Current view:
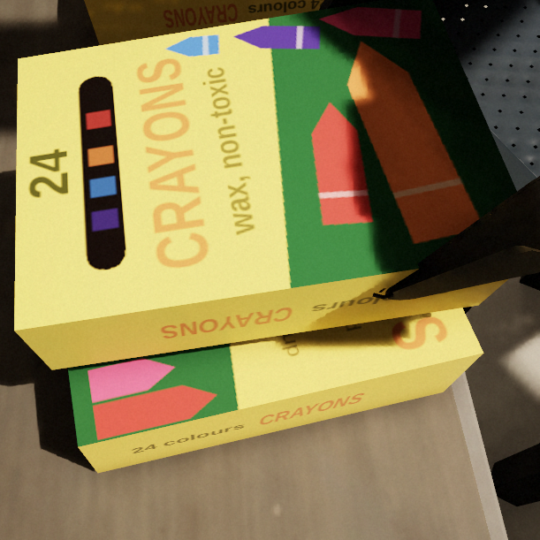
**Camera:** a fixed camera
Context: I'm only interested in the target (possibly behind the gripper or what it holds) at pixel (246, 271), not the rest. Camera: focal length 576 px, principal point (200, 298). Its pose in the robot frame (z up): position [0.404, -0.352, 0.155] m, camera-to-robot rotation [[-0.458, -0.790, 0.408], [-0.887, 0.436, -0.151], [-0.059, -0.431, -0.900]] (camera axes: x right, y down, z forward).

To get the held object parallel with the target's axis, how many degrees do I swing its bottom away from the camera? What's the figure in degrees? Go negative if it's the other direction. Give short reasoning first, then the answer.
Bottom at (240, 210)
20 mm back along its center line: (238, 158)
If it were straight, that would be at (240, 157)
The difference has a component of 1.1 px towards the camera
At about 3.71 px/mm, that's 1.1 / 3.71 = 0.3 mm
Its back end leans asin(0.3 / 20) = 1° that way, so its bottom points away from the camera
Answer: -1
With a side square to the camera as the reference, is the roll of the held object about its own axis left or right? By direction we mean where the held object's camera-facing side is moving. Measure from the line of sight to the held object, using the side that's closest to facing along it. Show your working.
Across its bottom, its midline runs from (49, 239) to (433, 180)
Square to the camera, that would run from (50, 218) to (439, 201)
So it's rolled about 8° right
Answer: Right
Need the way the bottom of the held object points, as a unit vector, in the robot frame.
[0.00, -0.03, -1.00]
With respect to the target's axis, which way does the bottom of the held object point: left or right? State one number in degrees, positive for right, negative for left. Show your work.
Bottom at (240, 210)
20 mm back along its center line: (238, 158)
If it were straight, that would be at (240, 157)
The difference has a component of 2.0 px left
At about 4.67 px/mm, that's 2.0 / 4.67 = 0.4 mm
Its back end leans asin(0.4 / 20) = 1° that way, so its bottom points right
Answer: 1
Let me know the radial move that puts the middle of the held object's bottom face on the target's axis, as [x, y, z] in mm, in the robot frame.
[-11.0, 4.4, 0.0]
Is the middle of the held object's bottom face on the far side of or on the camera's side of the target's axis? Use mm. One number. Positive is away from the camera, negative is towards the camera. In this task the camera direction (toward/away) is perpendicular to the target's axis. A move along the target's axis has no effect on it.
11.7
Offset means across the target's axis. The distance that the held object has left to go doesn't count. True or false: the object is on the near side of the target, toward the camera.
False
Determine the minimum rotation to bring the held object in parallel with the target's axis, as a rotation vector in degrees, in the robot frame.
[1, 0, 0]
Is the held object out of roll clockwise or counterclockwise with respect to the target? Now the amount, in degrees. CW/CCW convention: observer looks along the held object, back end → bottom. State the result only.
5° clockwise
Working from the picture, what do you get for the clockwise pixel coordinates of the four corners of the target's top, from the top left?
(46, 201), (381, 130), (485, 354), (75, 448)
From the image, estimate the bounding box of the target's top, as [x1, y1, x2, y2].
[46, 130, 485, 448]
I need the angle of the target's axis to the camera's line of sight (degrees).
28
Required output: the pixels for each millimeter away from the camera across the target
3.5
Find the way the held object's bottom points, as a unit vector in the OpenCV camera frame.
[0.08, 0.42, 0.90]
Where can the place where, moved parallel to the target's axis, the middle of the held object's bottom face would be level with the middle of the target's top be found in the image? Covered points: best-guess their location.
(240, 232)
